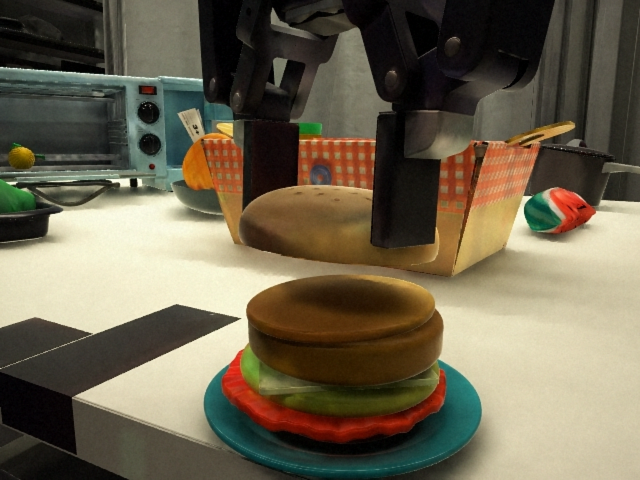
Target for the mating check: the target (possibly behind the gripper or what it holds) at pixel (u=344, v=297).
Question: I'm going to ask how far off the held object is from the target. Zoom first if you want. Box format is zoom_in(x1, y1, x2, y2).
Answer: zoom_in(150, 130, 490, 470)
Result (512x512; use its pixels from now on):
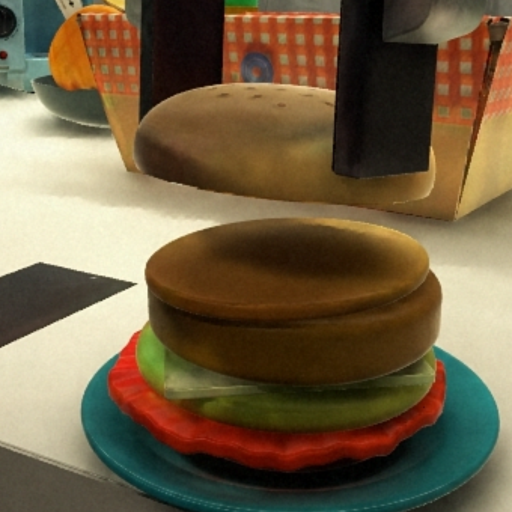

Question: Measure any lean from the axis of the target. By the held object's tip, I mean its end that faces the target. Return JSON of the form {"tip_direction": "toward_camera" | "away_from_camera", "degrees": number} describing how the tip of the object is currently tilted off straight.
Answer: {"tip_direction": "toward_camera", "degrees": 4}

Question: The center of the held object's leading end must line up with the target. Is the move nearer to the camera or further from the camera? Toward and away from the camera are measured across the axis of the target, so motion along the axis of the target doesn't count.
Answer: Nearer

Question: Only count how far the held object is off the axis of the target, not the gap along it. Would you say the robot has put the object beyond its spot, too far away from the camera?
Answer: Yes

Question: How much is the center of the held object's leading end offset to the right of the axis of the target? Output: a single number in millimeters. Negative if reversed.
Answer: -2.9

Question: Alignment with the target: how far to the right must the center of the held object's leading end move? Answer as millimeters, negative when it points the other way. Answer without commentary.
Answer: 2.9

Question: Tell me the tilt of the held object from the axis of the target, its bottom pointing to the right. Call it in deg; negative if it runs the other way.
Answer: -5

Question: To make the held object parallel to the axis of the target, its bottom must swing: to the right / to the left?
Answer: Right
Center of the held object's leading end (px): [281, 179]
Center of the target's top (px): [293, 252]
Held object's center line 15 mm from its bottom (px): [288, 114]
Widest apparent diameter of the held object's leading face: 296 px
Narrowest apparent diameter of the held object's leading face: 41 px
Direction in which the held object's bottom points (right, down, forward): [-0.09, 0.99, 0.12]
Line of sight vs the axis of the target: 73 degrees
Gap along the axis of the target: 16.5 mm
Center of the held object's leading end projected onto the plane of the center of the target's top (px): [280, 247]
